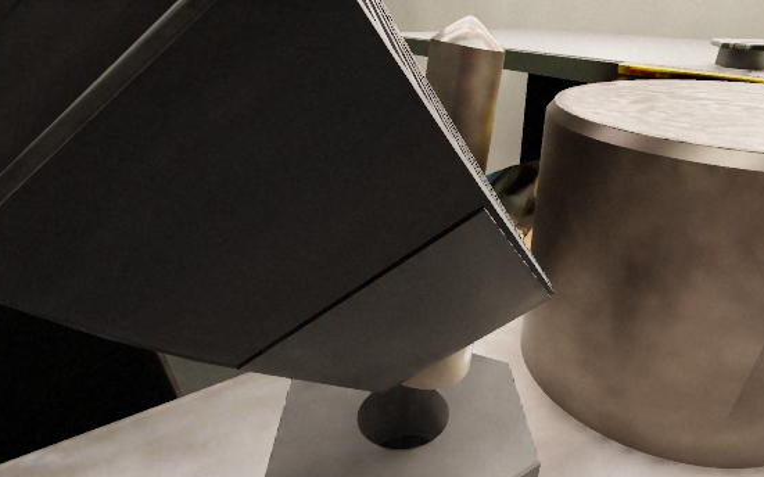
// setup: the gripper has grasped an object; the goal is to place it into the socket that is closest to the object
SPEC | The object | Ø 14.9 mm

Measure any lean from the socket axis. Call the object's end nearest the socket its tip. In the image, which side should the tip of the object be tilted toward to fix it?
Right

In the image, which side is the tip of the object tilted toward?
Left

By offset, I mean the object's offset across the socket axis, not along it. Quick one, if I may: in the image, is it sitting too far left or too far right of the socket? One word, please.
right

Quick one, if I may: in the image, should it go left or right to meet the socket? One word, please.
left

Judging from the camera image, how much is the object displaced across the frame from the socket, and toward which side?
3.5 mm toward the right

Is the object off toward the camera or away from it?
toward
